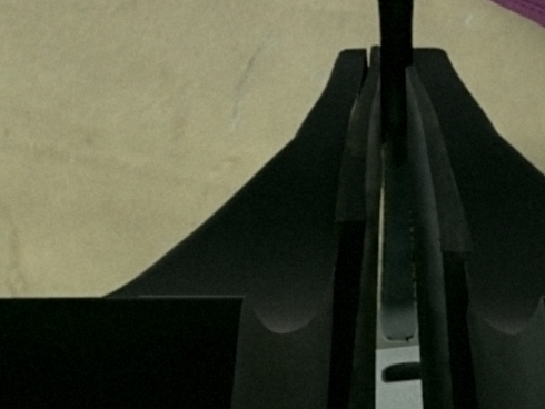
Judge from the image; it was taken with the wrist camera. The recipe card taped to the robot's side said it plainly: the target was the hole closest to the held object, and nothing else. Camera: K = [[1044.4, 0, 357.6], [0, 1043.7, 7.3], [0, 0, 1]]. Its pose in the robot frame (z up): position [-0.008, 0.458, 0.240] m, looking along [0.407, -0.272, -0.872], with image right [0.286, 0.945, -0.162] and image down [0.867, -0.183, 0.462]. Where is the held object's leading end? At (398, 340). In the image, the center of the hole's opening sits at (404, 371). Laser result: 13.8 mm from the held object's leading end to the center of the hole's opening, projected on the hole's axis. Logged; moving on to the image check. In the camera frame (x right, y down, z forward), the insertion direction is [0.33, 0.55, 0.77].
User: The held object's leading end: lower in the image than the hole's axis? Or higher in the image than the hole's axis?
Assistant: Higher
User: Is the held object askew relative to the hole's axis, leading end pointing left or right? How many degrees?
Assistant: 17 degrees left
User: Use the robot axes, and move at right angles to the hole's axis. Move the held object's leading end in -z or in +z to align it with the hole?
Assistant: +z
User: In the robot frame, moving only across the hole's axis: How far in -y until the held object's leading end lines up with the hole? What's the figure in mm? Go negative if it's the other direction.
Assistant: +3.0
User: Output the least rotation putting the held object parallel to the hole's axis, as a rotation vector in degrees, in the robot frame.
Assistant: [8, -1, 15]
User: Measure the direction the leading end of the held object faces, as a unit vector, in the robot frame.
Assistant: [0.83, -0.30, -0.46]
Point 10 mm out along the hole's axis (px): (392, 359)
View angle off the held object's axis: 17 degrees
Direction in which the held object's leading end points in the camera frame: [0.03, 0.56, 0.83]
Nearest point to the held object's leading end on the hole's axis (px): (387, 355)
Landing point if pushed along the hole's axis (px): (415, 357)
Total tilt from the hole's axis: 17 degrees
